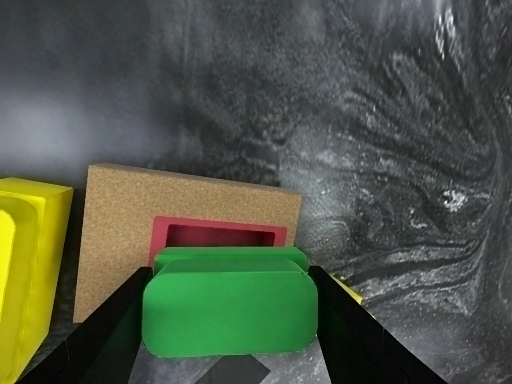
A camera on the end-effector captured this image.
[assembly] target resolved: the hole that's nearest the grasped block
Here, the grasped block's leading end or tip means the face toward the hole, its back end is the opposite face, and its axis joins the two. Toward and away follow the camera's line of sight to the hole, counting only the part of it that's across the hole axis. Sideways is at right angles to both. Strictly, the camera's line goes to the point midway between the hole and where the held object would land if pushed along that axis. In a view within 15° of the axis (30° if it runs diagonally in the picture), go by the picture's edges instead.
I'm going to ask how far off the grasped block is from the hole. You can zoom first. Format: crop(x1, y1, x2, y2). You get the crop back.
crop(130, 154, 360, 384)
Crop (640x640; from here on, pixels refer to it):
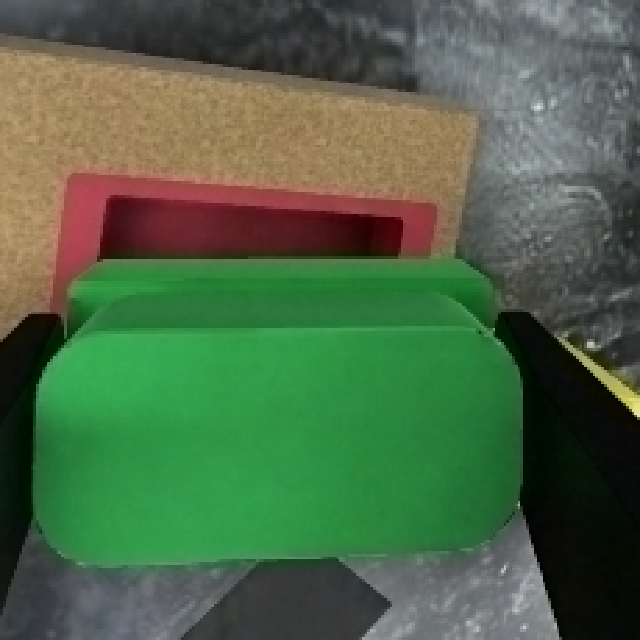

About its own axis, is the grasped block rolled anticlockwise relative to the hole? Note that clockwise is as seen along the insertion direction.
yes

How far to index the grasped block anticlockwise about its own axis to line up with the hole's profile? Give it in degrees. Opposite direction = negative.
-7

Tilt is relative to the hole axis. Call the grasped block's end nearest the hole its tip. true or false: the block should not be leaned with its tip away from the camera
true

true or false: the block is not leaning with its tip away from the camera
false

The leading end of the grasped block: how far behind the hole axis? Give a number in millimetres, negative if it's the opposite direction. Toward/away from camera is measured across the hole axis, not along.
-1

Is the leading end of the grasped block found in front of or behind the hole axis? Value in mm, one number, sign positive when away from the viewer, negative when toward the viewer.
-1
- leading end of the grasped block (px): x=283, y=349
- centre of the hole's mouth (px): x=254, y=281
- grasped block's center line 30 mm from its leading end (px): x=285, y=417
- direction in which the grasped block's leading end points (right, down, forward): [-0.10, 0.03, 0.99]
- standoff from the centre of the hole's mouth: 32 mm
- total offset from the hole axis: 1 mm
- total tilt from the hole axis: 16°
